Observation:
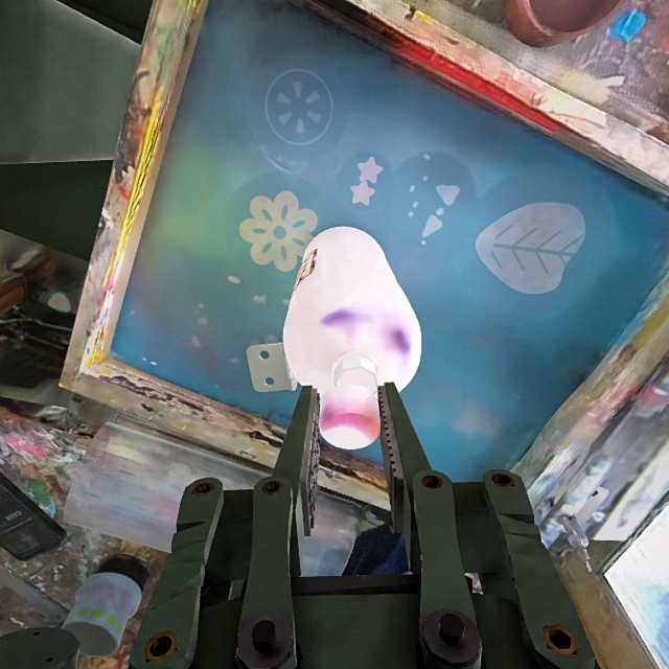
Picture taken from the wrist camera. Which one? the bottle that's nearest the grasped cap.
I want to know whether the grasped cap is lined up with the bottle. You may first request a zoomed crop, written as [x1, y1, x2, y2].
[310, 330, 430, 450]
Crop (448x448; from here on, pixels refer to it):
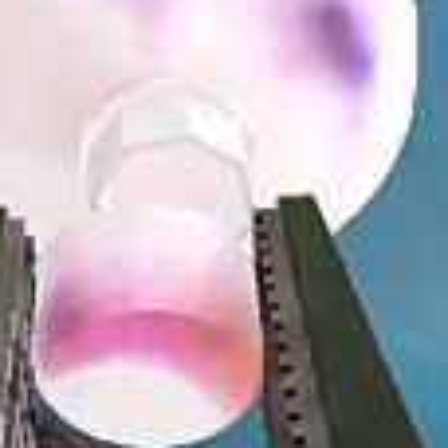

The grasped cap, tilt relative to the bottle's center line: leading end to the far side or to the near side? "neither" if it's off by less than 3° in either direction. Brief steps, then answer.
If it were straight, the grasped cap would be seen about 32° from end-on
It's seen about 46° from end-on
Its back end leans 46 - 32 = 14° to the far side, so its leading end points to the near side
Final answer: near side

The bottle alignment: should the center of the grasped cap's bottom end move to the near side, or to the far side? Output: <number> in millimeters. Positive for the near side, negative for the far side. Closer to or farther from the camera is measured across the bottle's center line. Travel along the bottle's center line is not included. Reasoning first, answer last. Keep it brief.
Leading end at (144, 282), bottle at (172, 209)
Gap along the axis ≈ 12.3 mm
Pushed straight on, it lands at (142, 231)
Its miss has a component of 20.3 px to the far side
Scale that way ≈ 6.71 px/mm
Offset = 20.3 / 6.71 = 3.0 mm
Final answer: 3.0

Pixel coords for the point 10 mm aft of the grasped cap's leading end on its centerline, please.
(147, 343)

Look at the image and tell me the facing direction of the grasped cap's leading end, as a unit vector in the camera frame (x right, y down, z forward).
[0.00, -0.59, 0.80]

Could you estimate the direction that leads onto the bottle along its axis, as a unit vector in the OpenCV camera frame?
[0.01, -0.39, 0.92]

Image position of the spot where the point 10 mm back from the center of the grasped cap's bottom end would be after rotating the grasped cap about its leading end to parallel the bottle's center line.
(146, 328)

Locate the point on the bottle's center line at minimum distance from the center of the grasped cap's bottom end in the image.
(176, 259)

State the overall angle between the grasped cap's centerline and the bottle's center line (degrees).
14
